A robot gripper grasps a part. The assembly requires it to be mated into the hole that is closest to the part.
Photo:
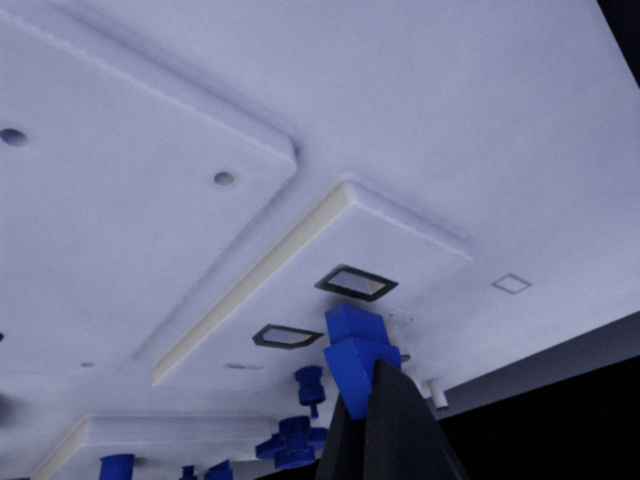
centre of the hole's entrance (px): [358, 285]
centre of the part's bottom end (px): [354, 314]
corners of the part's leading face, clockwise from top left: [324, 312], [342, 302], [382, 315], [365, 323]
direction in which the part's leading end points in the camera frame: [-0.17, -0.81, 0.56]
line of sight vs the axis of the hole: 61 degrees
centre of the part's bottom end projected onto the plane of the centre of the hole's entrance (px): [348, 290]

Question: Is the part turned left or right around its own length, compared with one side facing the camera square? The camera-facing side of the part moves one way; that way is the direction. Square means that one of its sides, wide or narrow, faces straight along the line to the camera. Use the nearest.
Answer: left

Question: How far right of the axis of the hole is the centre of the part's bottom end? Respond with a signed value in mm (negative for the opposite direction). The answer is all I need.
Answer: -3.1

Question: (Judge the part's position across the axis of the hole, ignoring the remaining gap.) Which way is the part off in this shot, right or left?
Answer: It's off to the left.

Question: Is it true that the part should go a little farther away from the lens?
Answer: No

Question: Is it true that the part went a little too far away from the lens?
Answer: Yes

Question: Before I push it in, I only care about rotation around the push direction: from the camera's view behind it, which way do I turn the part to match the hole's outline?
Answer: Counterclockwise

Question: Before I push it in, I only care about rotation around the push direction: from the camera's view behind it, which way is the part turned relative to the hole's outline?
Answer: Clockwise

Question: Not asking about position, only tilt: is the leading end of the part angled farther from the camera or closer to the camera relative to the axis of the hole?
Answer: closer

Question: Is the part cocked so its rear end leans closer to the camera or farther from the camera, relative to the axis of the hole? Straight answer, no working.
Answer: farther
